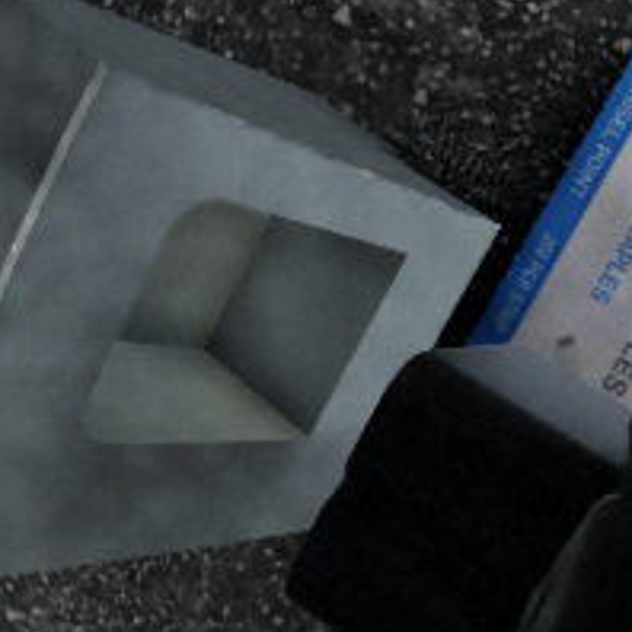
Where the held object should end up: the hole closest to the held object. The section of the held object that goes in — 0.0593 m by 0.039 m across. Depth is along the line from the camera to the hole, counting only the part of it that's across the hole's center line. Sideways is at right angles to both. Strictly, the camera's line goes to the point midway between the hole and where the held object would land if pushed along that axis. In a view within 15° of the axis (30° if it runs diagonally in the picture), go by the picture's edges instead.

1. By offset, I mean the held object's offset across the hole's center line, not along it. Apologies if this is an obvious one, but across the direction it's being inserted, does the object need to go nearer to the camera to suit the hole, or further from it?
nearer
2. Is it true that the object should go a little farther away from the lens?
No
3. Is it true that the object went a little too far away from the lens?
Yes
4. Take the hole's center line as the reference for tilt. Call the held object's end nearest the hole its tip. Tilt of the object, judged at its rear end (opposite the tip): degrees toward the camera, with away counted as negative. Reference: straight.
-10°
